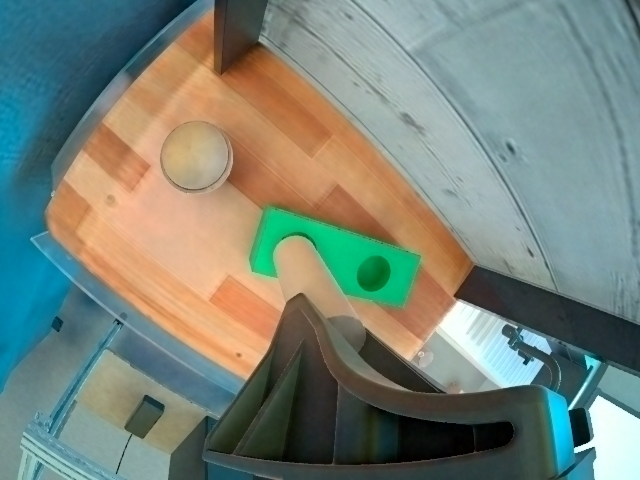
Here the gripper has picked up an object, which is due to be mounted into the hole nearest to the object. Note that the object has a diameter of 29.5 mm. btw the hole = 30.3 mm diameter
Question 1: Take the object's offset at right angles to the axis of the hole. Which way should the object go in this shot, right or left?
It should go right.
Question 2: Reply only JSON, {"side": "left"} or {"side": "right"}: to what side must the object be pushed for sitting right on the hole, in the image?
{"side": "right"}
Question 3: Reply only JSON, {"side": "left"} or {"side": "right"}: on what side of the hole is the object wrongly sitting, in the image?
{"side": "left"}
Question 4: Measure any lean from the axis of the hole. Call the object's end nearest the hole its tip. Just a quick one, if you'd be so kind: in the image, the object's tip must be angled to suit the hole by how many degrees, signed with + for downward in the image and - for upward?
+12°
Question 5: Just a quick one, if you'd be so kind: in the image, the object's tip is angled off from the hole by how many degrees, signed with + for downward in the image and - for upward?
-12°
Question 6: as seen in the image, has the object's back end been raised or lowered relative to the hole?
it's been lowered.
